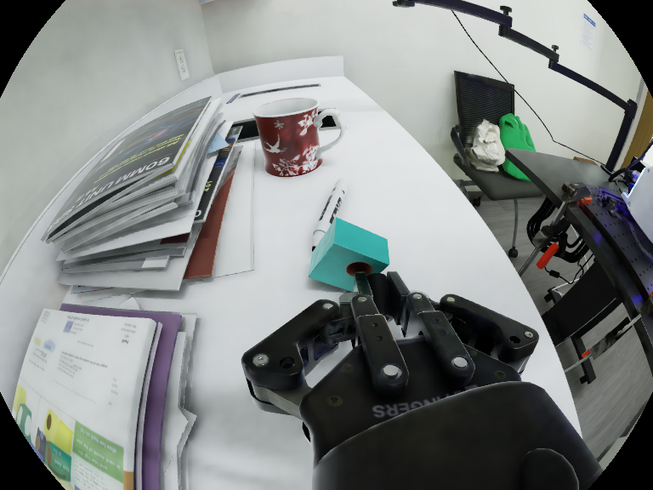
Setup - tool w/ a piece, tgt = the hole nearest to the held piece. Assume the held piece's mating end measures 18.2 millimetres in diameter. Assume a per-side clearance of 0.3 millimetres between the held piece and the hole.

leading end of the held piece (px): (375, 278)
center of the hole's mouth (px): (359, 270)
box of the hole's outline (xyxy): [346, 262, 371, 277]
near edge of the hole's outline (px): (358, 262)
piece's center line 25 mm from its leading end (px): (379, 310)
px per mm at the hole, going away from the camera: 0.8
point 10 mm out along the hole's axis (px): (359, 281)
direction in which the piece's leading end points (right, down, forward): [-0.01, -0.78, 0.62]
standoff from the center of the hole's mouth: 6 mm
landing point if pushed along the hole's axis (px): (375, 271)

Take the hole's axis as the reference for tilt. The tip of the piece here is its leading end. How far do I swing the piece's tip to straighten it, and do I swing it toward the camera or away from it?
5°, away from the camera

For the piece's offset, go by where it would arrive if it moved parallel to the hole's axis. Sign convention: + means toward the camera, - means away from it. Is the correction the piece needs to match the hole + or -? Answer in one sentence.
The correction is +.

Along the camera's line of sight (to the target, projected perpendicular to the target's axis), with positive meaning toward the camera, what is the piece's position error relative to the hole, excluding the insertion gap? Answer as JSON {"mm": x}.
{"mm": -3}

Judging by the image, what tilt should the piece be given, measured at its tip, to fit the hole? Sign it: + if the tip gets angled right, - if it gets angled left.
5°

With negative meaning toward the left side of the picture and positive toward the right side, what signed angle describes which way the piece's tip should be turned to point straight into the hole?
+5°
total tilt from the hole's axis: 7°
